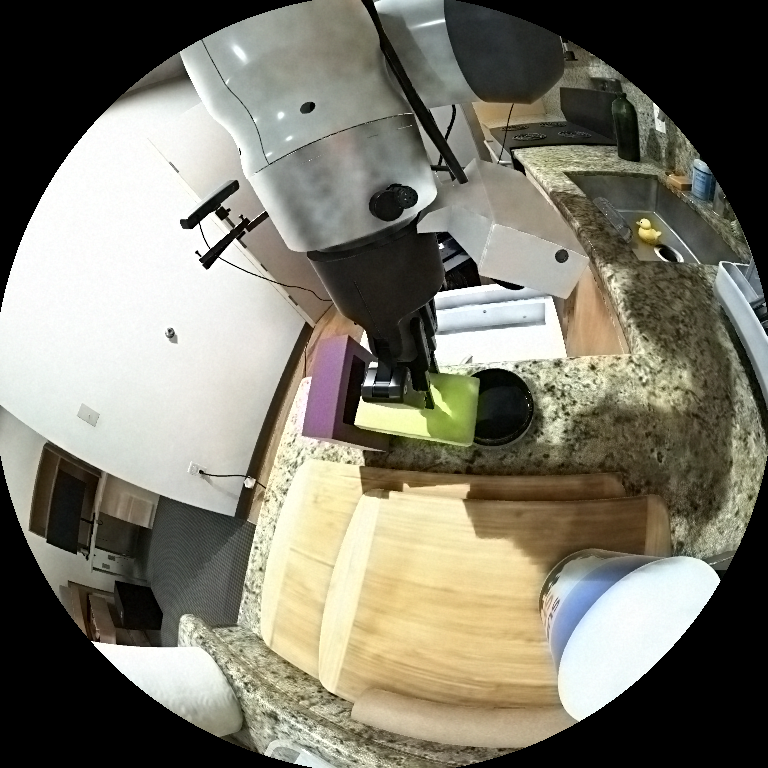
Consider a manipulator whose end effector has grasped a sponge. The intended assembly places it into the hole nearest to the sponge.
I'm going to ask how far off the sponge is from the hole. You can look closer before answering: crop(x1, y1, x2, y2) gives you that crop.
crop(310, 300, 510, 500)
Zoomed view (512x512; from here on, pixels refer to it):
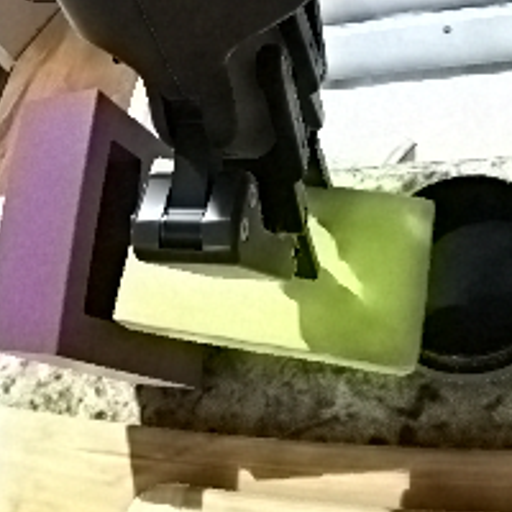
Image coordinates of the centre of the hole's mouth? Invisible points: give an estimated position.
(114, 231)
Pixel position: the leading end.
(136, 243)
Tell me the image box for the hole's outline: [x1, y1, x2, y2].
[83, 136, 143, 326]
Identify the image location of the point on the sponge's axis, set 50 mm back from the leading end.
(259, 264)
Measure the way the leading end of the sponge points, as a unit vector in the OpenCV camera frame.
[-0.97, -0.16, 0.20]
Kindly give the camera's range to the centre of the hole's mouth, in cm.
28.5 cm
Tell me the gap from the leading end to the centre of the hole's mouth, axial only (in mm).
11.3 mm
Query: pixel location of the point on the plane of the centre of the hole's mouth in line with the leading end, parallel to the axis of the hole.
(113, 244)
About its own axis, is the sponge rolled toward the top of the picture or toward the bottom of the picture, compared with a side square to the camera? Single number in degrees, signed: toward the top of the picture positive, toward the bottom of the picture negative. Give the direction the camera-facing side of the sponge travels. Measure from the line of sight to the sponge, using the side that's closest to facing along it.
16
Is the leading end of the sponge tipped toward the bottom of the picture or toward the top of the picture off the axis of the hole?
up
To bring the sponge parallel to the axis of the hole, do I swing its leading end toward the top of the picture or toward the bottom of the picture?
down
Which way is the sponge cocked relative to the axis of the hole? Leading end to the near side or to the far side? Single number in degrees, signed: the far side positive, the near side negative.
-17
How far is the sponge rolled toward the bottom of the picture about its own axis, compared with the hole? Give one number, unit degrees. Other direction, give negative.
-4
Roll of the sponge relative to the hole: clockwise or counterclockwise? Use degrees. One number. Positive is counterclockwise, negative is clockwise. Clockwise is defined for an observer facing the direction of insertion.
-4
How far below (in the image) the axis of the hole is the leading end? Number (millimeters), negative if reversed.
5.1
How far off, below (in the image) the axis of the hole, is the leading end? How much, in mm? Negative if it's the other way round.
5.1
